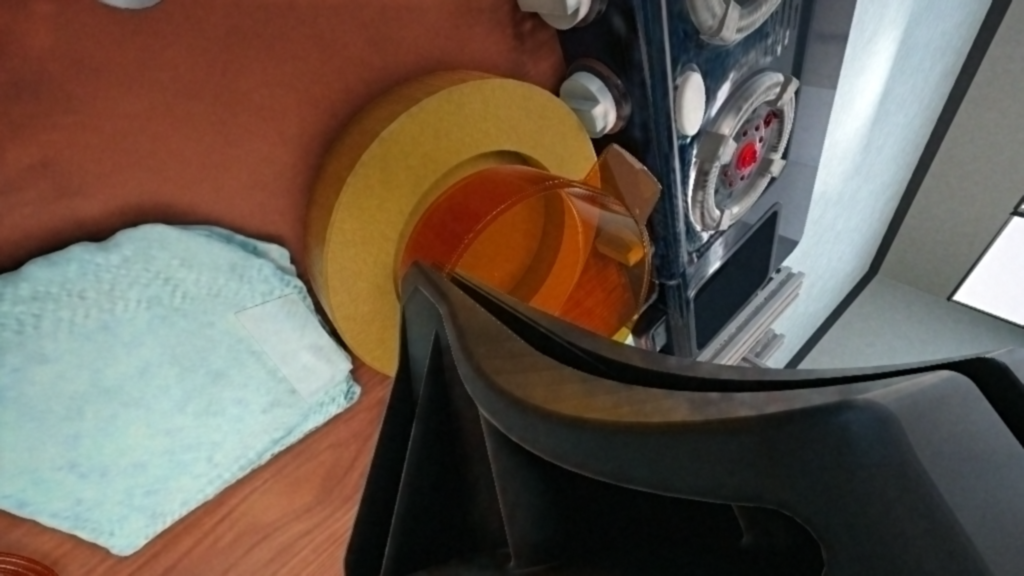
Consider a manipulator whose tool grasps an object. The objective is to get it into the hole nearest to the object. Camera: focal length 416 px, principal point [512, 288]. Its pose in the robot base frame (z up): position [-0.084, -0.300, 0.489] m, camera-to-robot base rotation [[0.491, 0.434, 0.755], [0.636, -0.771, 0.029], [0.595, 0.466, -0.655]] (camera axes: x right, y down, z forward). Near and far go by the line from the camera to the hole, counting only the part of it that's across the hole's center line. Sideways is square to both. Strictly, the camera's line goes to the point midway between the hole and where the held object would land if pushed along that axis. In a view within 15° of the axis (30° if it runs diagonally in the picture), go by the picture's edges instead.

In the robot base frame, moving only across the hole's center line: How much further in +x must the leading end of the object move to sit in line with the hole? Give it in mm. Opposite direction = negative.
3.8

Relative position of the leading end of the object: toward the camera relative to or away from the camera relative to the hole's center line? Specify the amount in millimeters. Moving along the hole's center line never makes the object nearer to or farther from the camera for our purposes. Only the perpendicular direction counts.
Toward, 4.0 mm

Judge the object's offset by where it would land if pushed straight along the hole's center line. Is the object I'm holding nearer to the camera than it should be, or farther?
It's nearer than it should be.

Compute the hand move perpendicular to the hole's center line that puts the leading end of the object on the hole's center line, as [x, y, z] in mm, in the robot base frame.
[3.8, 3.0, 0.0]

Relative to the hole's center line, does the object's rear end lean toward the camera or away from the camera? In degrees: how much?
Toward, 9°

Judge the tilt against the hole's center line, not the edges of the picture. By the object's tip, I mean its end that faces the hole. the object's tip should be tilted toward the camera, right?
yes

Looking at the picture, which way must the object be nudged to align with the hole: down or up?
Up

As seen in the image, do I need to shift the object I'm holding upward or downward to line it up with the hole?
upward

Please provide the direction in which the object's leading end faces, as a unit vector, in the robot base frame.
[0.16, 0.02, -0.99]
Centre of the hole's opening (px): [489, 253]
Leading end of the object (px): [500, 270]
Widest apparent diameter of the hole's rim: 206 px
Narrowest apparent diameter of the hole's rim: 151 px
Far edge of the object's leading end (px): [557, 312]
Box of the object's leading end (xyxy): [398, 164, 582, 358]
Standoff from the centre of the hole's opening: 15.2 mm
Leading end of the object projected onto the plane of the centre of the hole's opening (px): [480, 254]
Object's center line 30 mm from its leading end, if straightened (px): [549, 307]
